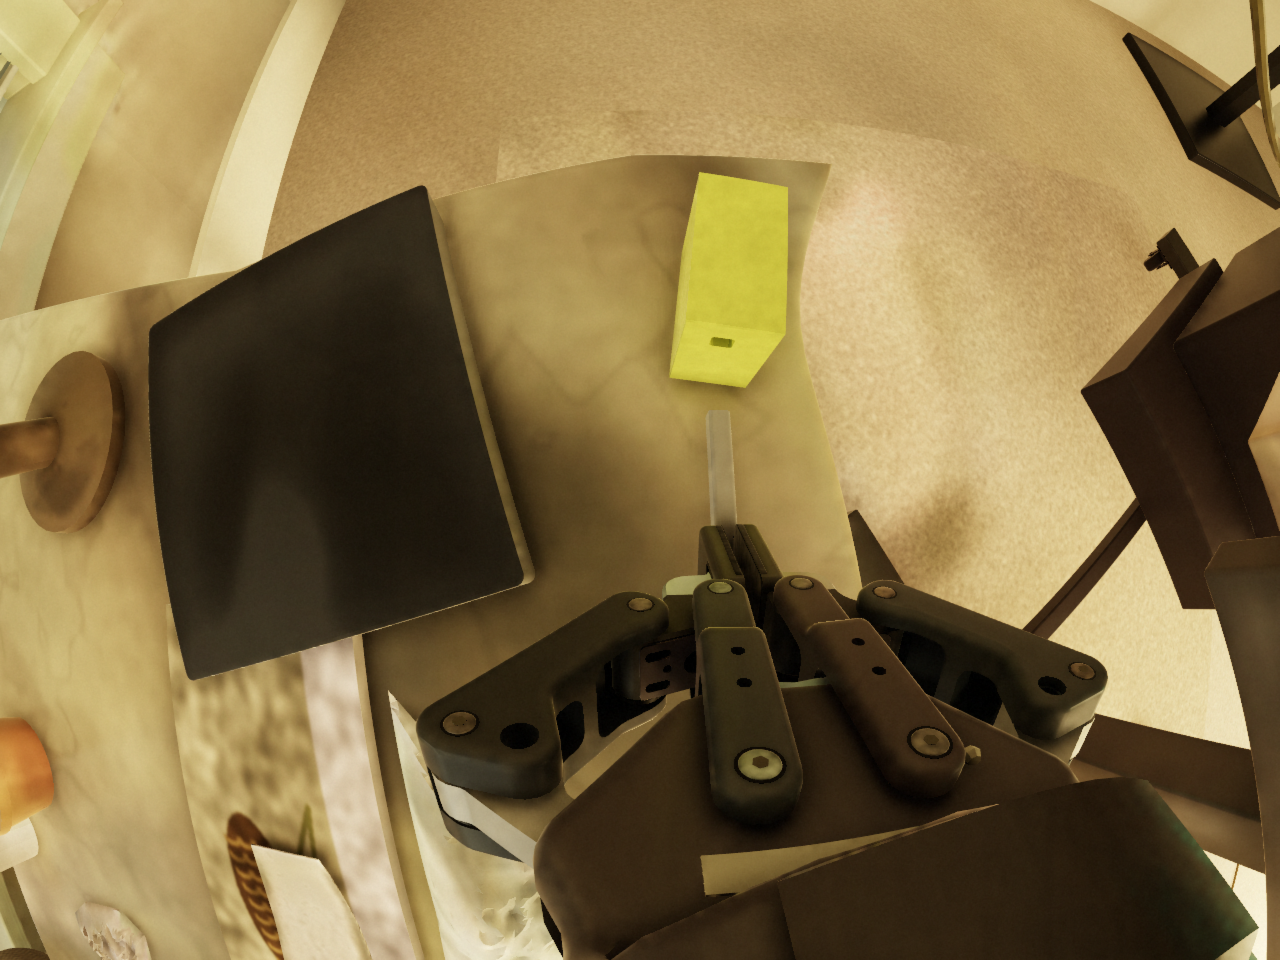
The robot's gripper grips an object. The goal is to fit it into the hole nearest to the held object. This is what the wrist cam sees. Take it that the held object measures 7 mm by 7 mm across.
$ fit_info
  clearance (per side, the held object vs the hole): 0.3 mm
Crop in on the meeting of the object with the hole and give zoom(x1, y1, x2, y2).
zoom(600, 310, 800, 510)
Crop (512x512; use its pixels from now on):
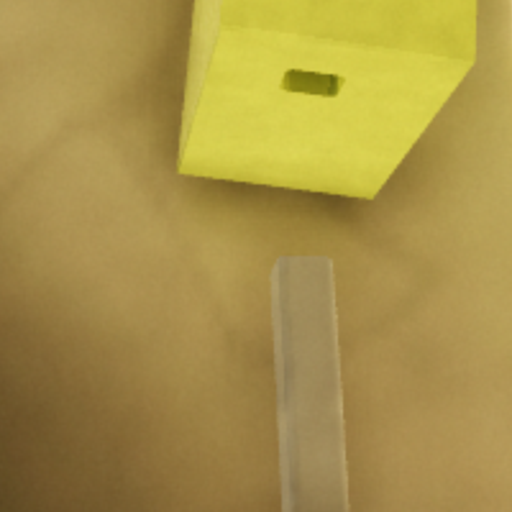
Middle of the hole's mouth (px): (312, 83)
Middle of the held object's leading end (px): (300, 267)
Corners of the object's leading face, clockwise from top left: (278, 255), (334, 257), (321, 279), (268, 277)
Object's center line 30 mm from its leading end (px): (314, 498)
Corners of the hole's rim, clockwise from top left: (287, 68), (347, 76), (336, 98), (277, 89)
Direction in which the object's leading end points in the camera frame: [-0.01, -0.95, 0.30]
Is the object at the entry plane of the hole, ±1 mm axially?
No
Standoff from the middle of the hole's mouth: 0.023 m
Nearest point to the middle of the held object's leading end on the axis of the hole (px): (298, 257)
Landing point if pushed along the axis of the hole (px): (314, 96)
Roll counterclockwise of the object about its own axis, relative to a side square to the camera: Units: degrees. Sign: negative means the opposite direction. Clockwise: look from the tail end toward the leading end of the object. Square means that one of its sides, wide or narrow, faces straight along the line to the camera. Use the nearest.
-13
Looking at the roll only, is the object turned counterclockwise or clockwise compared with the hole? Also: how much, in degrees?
Clockwise, 2°
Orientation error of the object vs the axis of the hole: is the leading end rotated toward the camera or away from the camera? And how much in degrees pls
Away, 9°
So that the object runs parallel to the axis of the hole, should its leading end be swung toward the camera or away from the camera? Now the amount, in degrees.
Toward, 9°
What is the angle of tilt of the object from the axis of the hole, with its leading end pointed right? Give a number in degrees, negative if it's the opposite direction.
-8
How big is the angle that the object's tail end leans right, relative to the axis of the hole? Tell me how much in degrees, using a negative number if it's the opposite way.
8
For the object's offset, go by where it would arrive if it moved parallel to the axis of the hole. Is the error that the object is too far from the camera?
Yes
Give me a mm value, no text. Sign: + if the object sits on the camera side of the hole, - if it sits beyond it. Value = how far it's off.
-4
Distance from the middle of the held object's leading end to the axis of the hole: 0.004 m
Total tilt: 12°
